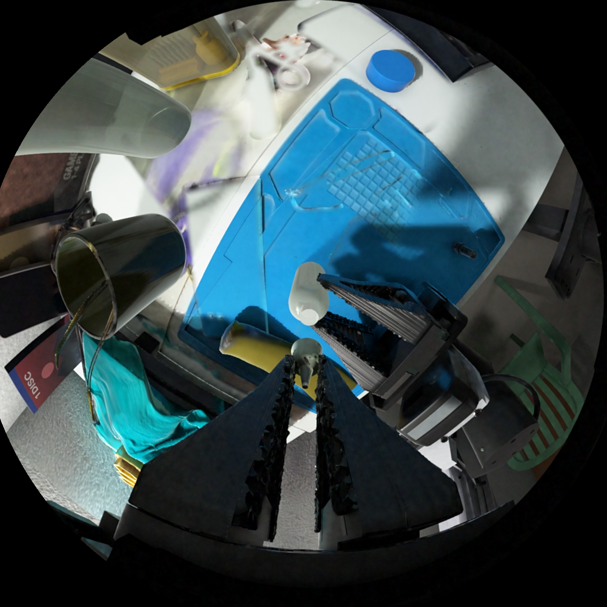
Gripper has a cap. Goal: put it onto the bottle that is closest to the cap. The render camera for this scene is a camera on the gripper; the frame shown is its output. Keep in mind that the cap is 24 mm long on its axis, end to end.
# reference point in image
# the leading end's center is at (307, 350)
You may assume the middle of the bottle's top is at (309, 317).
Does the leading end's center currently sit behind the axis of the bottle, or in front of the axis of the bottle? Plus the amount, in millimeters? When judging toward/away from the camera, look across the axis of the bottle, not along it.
2.9 mm behind
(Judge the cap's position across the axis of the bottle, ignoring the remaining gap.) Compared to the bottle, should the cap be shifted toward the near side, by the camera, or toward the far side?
Toward the near side, 2.9 mm.
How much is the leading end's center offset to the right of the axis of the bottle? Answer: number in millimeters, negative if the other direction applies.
-0.3
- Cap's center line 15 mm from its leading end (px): (305, 371)
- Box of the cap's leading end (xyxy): [291, 337, 322, 361]
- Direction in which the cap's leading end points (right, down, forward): [0.05, -0.45, 0.89]
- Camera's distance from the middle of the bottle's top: 12.9 cm
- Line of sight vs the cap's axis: 39 deg
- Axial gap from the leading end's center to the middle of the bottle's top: 26.8 mm
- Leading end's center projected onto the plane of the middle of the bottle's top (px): (308, 321)
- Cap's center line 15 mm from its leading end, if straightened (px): (305, 371)
